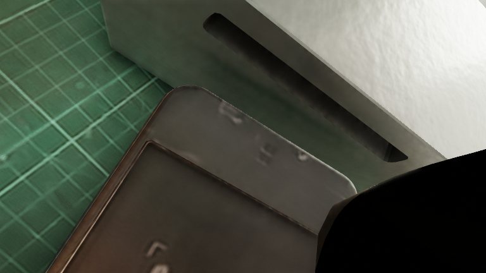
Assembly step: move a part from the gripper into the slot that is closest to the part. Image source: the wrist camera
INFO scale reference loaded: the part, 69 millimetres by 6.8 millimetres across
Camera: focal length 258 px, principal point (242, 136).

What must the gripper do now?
Twist the part 5° clockwise, as seen from its rear end. Move the part 5.5 mm to the right and 10.5 mm nearer to the camera. Then push it straight in.
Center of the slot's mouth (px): (314, 98)
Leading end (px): (277, 133)
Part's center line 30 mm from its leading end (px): (232, 224)
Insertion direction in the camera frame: [0.45, -0.84, 0.30]
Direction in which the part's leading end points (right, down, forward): [0.45, -0.84, 0.30]
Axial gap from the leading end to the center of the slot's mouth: 9.9 mm
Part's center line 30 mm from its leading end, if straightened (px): (233, 224)
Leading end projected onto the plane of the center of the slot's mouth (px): (290, 107)
